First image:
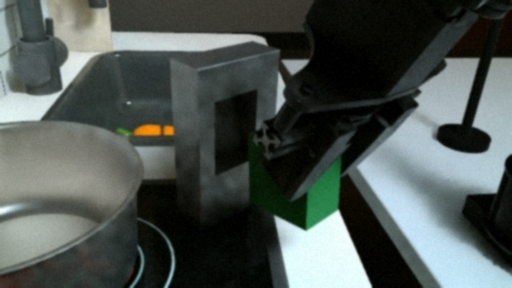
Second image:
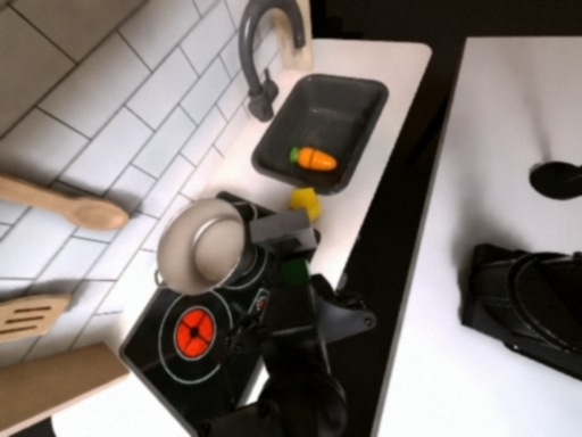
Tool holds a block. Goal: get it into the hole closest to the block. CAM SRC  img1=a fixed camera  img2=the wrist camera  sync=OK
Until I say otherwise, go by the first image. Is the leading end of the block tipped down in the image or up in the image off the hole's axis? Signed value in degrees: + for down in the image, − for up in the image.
5
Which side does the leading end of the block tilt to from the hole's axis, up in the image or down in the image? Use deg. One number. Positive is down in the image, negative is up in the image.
5
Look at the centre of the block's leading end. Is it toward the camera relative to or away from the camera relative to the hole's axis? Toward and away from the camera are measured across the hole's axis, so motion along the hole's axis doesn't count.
away
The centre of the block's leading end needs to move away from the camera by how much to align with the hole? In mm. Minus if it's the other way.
-9.0
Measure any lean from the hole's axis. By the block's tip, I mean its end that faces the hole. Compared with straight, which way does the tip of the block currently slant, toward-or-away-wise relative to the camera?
Away from the camera
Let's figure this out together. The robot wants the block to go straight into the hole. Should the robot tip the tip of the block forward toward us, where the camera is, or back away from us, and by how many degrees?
Forward toward us, 2 degrees.
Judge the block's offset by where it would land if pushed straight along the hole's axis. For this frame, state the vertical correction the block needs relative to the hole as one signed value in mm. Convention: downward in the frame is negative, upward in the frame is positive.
+6.1 mm
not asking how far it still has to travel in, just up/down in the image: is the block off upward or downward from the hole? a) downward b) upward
a
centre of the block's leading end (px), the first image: x=265, y=161
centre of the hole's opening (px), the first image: x=236, y=132
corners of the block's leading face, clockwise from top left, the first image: x=247, y=133, x=282, y=120, x=281, y=185, x=249, y=202
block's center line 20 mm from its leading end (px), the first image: x=295, y=173
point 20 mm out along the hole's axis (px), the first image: x=262, y=146
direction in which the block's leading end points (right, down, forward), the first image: [-0.71, -0.27, 0.65]
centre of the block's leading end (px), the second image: x=295, y=263
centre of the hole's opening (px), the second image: x=287, y=245
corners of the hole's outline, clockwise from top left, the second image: x=268, y=244, x=296, y=237, x=302, y=245, x=279, y=251
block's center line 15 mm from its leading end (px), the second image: x=298, y=276
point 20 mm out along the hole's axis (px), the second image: x=290, y=263
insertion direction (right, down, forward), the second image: [-0.20, -0.91, 0.37]
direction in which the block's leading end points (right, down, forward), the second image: [-0.20, -0.87, 0.45]
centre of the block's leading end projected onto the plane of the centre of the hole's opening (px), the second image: x=292, y=246
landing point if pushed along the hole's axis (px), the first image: x=240, y=147
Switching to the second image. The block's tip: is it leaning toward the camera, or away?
away
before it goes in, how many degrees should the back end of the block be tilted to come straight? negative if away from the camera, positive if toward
-5°
